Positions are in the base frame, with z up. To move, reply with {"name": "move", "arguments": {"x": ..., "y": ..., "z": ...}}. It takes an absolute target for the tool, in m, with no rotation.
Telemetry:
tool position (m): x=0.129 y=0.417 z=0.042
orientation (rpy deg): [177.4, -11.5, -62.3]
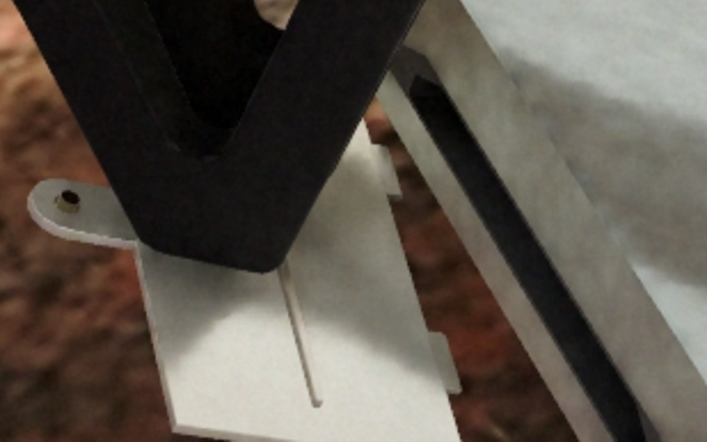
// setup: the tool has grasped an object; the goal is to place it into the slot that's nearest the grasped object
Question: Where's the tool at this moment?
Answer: x=0.129 y=0.417 z=0.042
